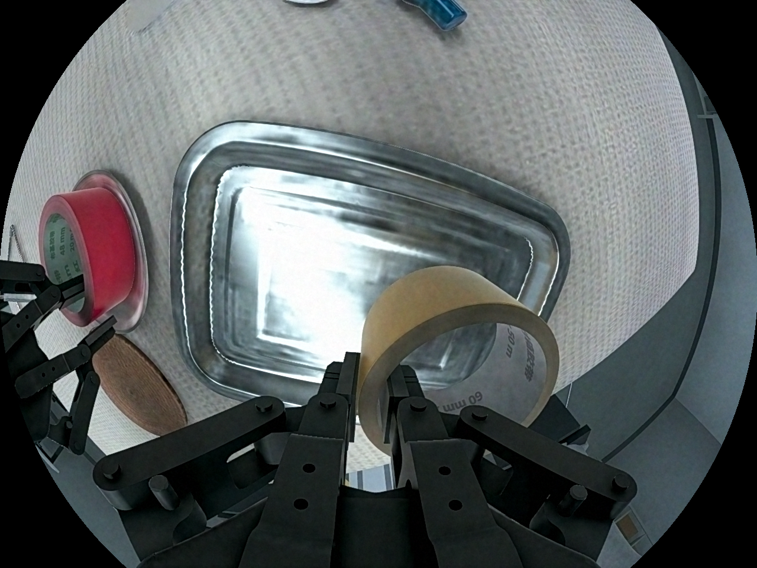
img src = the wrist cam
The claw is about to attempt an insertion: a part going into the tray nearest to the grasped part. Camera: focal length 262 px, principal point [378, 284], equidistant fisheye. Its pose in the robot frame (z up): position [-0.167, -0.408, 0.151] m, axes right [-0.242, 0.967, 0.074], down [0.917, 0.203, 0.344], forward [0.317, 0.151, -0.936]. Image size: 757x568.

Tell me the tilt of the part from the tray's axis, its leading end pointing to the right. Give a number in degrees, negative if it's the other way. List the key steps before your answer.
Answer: Leading end at [438, 340]
50 mm back along its center line: [464, 395]
If it were straight, that would be at [467, 399]
The difference has a component of 3.1 px to the left
At about 2.25 px/mm, that's 3.1 / 2.25 = 1.4 mm
Its back end leans asin(1.4 / 50) = 2° that way, so its leading end points to the right
=> 2
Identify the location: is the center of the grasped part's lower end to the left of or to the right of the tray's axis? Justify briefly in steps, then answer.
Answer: Leading end at [438, 340], tray at [366, 317]
Gap along the axis ≈ 6.9 mm
Pushed straight in, it lands at [435, 335]
Its miss has a component of 61.2 px to the right
Scale that way ≈ 1.69 px/mm
Offset = 61.2 / 1.69 = 36.2 mm
=> right
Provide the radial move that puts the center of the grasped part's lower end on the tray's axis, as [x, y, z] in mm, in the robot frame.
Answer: [-3.3, -44.4, 0.0]
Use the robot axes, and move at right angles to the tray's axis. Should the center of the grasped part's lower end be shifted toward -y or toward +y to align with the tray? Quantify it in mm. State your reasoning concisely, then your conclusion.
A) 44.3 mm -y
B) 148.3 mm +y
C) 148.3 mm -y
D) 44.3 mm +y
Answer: Move to the right ≈ -36.1 mm, along [-0.52, 0.85, 0.00]
Move away from the viewer ≈ -26.1 mm, along [0.85, 0.52, 0.00]
y: -36.1 × 0.85 + -26.1 × 0.52 = -44.3 mm
=> A
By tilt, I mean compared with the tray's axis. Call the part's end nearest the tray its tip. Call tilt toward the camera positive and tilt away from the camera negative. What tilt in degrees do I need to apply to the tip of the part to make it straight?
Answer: +4°
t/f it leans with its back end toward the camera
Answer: true
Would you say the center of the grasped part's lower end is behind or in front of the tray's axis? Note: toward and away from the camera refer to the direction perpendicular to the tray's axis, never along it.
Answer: behind
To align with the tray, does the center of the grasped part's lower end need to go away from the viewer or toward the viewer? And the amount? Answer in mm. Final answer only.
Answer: 26.1 mm toward
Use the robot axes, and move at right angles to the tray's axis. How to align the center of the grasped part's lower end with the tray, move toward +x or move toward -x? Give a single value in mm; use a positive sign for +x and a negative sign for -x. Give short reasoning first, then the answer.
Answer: Move to the right ≈ -36.1 mm, along [-0.52, 0.85, 0.00]
Move away from the viewer ≈ -26.1 mm, along [0.85, 0.52, 0.00]
x: -36.1 × -0.52 + -26.1 × 0.85 = -3.4 mm
=> -3.4
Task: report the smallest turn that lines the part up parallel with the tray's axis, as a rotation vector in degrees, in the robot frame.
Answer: [-4, 3, 0]
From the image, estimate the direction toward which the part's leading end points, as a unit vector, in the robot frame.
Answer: [0.05, 0.06, -1.00]
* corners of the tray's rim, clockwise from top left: [196, 139], [569, 236], [479, 421], [194, 376]
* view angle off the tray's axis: 28°
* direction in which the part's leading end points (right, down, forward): [-0.03, -0.29, 0.96]
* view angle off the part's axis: 33°
